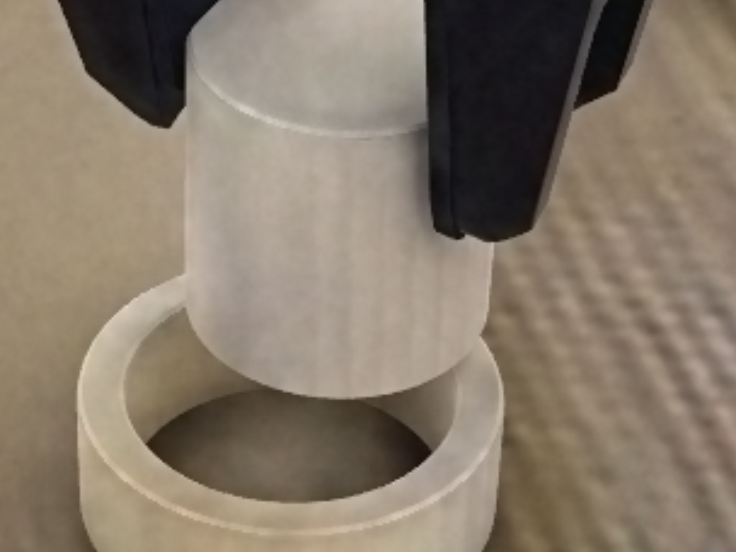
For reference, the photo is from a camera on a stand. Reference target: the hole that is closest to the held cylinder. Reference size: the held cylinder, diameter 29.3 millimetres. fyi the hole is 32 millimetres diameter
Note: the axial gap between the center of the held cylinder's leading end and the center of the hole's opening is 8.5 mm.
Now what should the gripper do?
Shift the held cylinder 4.1 mm to the left and 3.0 mm toward the viewer. Then guide it straight in.
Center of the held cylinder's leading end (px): (336, 300)
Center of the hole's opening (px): (290, 385)
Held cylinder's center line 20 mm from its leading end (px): (344, 133)
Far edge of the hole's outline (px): (295, 279)
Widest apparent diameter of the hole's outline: 336 px
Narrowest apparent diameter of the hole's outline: 219 px
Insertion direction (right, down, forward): [0.00, 0.76, 0.65]
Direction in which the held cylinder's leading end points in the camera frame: [-0.01, 0.75, 0.66]
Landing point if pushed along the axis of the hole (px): (333, 366)
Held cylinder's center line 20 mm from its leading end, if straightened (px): (343, 132)
